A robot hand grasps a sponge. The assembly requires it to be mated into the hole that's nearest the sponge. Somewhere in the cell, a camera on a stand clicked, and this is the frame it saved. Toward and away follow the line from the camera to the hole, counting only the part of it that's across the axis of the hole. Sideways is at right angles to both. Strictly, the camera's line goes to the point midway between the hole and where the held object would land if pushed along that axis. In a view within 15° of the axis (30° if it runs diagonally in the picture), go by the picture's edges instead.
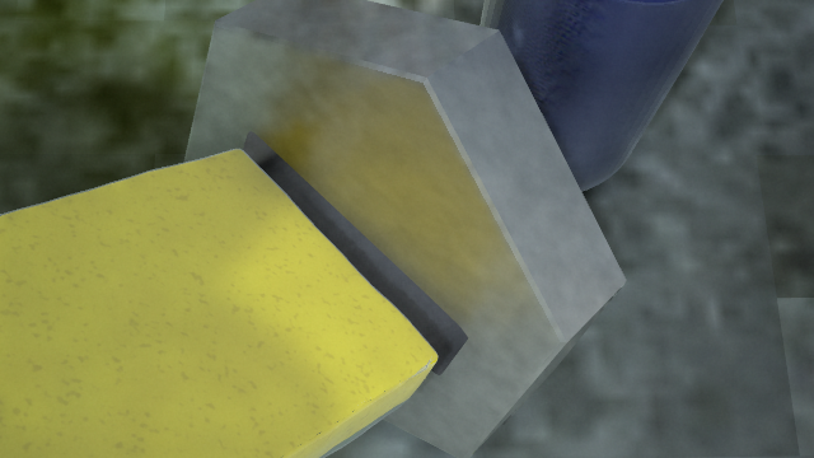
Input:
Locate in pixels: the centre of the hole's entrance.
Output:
x=344, y=253
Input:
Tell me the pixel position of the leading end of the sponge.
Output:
x=322, y=272
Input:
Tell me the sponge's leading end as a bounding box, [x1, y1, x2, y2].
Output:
[212, 143, 446, 406]
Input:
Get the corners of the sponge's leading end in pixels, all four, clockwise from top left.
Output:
x=242, y=143, x=446, y=352, x=405, y=406, x=212, y=202
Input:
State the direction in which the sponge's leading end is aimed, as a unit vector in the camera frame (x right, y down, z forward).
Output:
[0.57, -0.26, 0.78]
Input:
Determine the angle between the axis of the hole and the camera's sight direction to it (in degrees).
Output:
56°
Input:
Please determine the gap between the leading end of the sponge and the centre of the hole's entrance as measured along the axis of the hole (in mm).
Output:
7 mm
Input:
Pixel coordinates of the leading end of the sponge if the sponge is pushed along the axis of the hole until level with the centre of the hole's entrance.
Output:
x=342, y=257
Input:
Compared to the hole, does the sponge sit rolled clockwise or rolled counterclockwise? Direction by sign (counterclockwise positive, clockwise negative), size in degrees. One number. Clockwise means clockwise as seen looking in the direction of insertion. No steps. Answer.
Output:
1
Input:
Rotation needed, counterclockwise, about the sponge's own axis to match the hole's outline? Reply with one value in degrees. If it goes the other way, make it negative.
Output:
-1
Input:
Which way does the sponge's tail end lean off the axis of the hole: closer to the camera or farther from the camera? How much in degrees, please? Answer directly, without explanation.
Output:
Closer, 15°
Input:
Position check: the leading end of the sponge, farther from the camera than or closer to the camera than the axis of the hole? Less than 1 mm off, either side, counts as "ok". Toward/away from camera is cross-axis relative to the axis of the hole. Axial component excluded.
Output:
Farther
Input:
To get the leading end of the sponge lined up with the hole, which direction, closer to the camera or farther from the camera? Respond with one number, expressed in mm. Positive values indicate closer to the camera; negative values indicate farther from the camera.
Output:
2
